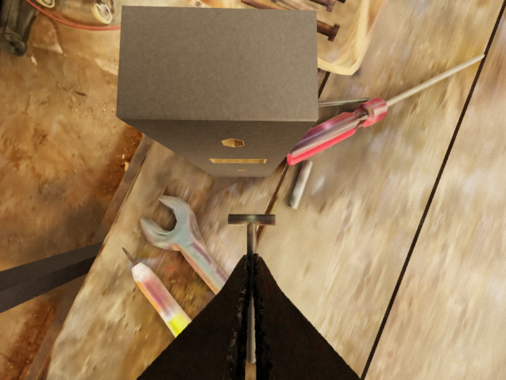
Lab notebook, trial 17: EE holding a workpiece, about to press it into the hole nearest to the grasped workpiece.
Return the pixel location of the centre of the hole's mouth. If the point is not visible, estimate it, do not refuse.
[238, 161]

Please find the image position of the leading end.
[251, 214]

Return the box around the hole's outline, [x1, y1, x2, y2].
[211, 159, 264, 163]

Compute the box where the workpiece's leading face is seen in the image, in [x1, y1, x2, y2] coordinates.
[228, 213, 275, 214]

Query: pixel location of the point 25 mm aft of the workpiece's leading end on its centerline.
[251, 256]

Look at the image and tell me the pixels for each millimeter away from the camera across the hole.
0.4

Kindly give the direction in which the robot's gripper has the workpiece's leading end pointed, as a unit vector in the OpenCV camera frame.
[0.00, -1.00, 0.09]

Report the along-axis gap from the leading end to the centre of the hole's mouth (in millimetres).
31.9

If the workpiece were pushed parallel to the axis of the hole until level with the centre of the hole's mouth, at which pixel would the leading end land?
[252, 162]

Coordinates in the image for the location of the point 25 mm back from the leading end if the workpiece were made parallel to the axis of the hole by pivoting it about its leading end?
[251, 256]

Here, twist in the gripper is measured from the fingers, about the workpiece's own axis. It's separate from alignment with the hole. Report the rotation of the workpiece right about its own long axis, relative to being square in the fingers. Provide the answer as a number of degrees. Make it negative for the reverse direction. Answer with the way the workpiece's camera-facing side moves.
0

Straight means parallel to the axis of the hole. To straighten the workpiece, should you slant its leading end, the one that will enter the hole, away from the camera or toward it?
toward

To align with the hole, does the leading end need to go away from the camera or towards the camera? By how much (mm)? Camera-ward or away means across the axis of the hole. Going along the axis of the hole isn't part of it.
Can't tell exactly from this view: probably between 8.0 mm towards and 3.0 mm away. A closer look or another angle would help.

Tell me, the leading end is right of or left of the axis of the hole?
right

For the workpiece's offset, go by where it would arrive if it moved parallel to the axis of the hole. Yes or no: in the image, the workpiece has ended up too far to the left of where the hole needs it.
No

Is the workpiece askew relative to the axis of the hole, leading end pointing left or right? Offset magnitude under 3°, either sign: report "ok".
ok

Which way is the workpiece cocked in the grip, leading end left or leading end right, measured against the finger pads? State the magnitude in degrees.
0°
